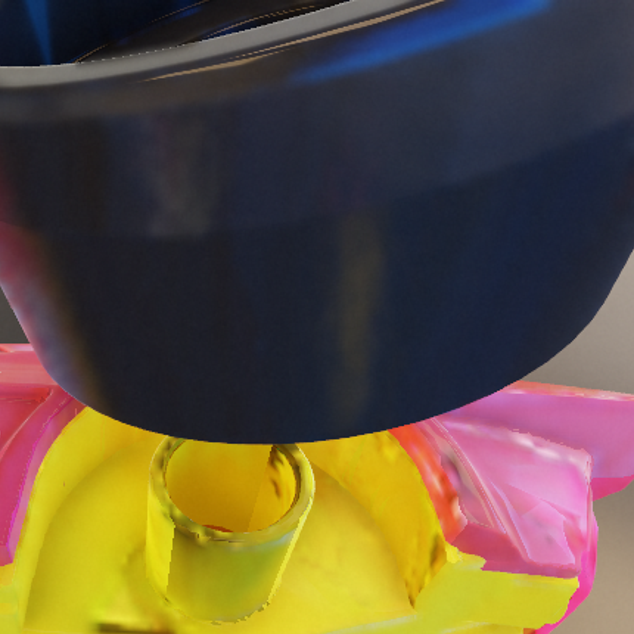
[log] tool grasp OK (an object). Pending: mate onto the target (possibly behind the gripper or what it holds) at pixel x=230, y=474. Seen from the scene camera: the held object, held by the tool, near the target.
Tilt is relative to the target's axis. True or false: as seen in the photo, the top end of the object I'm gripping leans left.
True
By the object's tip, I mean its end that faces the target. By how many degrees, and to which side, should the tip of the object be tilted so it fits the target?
12° to the left
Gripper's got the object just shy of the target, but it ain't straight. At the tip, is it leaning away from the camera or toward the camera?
Toward
